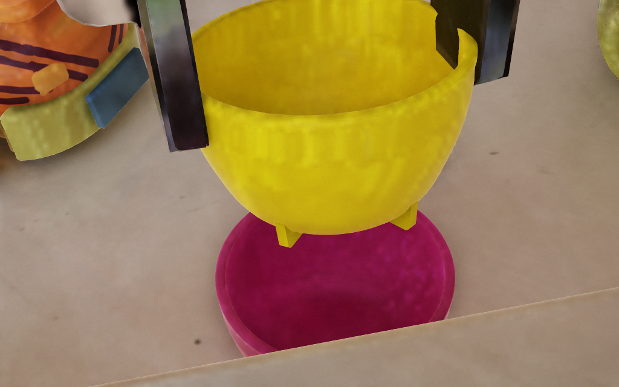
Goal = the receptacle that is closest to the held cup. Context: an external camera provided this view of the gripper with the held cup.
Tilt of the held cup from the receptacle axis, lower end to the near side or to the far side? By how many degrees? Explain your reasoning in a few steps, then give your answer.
Lower end at (333,188)
30 mm back along its center line: (324,65)
If it were straight, that would be at (332,78)
The difference has a component of 15.4 px to the far side
At about 3.05 px/mm, that's 15.4 / 3.05 = 5.0 mm
Its top leans asin(5.0 / 30) = 10° that way, so its lower end points to the near side
Final answer: near side, 10 degrees

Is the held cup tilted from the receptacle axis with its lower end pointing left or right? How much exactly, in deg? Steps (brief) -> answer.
Lower end at (333,188)
30 mm back along its center line: (324,65)
If it were straight, that would be at (332,78)
The difference has a component of 7.3 px left
At about 5.11 px/mm, that's 7.3 / 5.11 = 1.4 mm
Its top leans asin(1.4 / 30) = 3° that way, so its lower end points right
Final answer: right, 3 degrees

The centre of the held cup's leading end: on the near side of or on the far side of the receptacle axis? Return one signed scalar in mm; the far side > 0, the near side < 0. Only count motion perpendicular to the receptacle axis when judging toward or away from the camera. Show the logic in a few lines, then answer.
Lower end at (333,188), receptacle at (334,266)
Gap along the axis ≈ 27.0 mm
Pushed straight in, it lands at (334,266)
Its miss has a component of 0.7 px to the near side
Scale that way ≈ 3.16 px/mm
Offset = 0.7 / 3.16 = 0.2 mm
Final answer: -0.2
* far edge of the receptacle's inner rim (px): (333,188)
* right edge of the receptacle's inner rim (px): (445,264)
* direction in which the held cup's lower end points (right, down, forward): [0.08, 0.81, 0.58]
